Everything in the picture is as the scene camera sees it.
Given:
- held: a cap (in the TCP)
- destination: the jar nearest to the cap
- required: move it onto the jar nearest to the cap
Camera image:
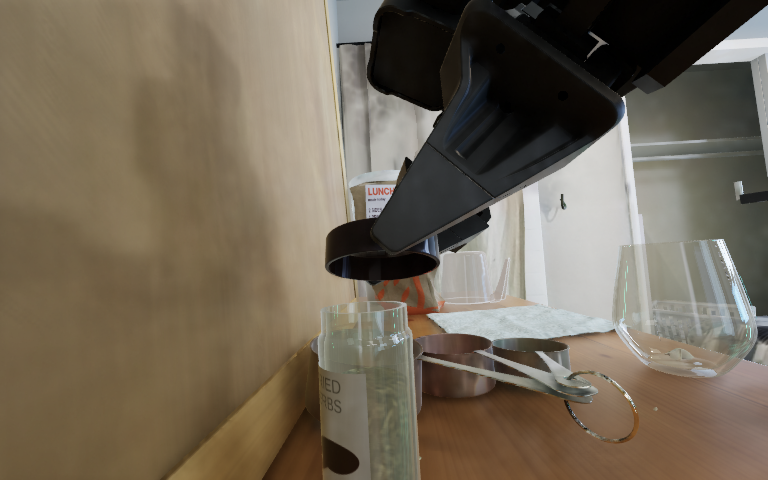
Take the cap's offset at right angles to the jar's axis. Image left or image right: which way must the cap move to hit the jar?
Image left
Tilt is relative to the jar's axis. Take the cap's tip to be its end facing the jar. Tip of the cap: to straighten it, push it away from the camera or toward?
Away
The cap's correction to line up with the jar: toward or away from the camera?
Away
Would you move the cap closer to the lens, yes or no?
No
